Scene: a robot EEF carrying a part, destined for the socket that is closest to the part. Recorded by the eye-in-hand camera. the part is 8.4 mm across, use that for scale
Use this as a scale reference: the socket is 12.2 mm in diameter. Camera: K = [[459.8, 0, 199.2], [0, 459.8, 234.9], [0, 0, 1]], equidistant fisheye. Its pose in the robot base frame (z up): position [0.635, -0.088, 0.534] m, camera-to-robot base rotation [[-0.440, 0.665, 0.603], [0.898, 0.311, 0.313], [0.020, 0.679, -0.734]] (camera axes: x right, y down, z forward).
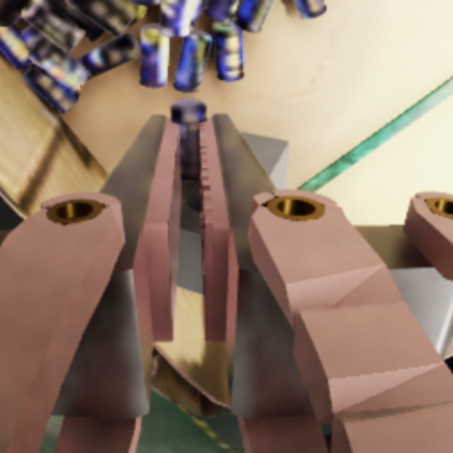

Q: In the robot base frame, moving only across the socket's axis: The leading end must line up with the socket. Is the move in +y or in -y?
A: +y

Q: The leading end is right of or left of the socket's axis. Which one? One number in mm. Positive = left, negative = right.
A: 4.0

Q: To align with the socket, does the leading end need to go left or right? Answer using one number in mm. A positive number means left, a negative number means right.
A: -4.0

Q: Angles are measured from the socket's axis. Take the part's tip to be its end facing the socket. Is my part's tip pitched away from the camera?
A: No.

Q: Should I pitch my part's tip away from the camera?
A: Yes.

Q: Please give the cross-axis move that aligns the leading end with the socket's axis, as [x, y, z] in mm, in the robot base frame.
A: [-1.9, 3.5, 0.0]

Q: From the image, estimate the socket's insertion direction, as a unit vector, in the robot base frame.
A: [0.88, 0.48, 0.00]

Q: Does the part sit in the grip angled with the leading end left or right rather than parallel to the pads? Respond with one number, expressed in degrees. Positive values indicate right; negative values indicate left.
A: 1
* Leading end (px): (190, 174)
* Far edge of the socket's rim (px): (207, 183)
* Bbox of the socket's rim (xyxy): [184, 183, 232, 212]
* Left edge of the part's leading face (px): (173, 175)
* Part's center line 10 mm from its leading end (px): (189, 136)
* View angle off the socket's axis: 52°
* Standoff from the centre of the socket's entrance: 7.1 mm
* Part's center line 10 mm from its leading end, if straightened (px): (188, 139)
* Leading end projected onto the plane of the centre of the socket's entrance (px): (192, 198)
